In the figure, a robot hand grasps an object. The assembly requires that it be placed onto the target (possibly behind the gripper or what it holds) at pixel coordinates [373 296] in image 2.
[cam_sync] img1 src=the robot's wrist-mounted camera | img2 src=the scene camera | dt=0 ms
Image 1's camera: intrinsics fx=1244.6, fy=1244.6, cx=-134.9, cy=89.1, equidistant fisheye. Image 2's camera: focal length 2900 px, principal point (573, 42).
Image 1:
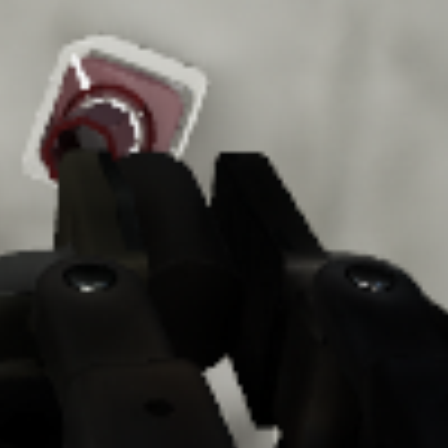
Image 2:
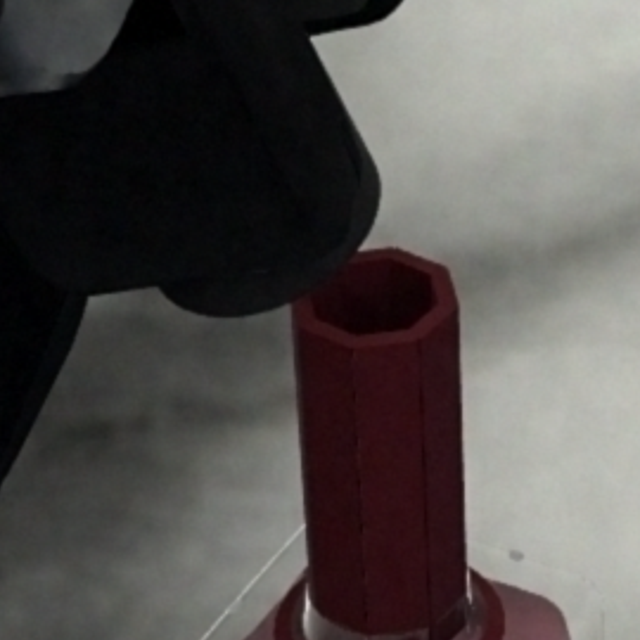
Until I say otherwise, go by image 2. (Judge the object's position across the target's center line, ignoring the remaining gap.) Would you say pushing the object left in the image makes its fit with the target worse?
Yes
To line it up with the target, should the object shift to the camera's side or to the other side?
the other side
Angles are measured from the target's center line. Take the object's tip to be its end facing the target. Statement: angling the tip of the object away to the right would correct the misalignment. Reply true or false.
false
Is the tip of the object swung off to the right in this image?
Yes.
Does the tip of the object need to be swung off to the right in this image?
No.
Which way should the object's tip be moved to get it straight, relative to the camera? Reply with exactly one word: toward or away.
toward
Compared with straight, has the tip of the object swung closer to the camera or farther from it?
farther
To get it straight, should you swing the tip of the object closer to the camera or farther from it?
closer
